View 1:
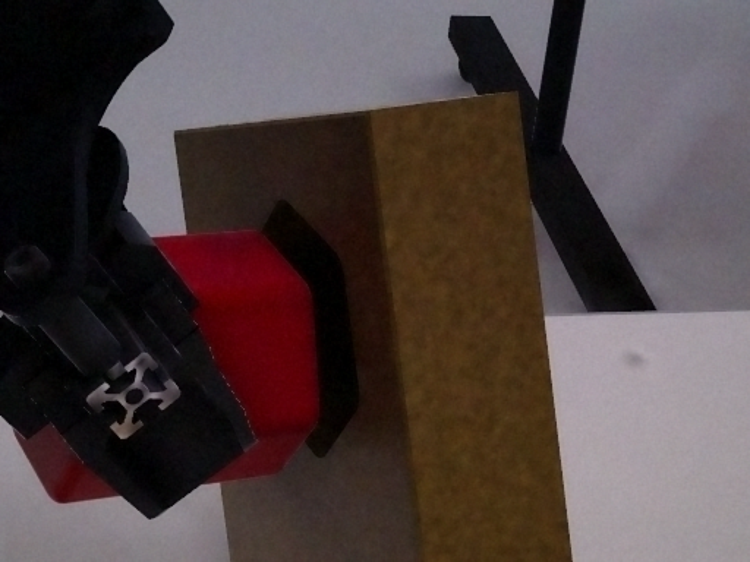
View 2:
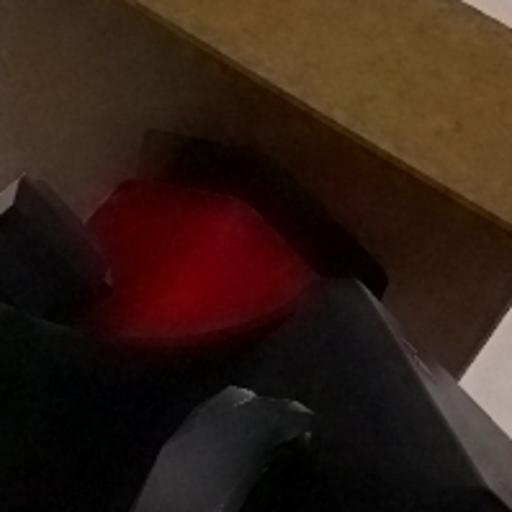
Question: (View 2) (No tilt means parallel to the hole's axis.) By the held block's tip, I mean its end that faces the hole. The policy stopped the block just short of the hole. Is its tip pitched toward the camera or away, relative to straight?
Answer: Its tip is pitched away from the camera.

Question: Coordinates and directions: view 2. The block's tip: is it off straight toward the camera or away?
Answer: Away, by 5°.

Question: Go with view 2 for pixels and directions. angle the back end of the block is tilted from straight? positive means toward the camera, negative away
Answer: +5°

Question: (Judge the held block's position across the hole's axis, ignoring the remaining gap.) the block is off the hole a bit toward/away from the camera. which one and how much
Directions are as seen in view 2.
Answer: away, 3.1 mm

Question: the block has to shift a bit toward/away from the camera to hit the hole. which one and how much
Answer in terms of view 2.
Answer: toward, 3.1 mm

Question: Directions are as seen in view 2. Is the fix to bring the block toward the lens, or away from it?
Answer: Toward the lens, 3.1 mm.
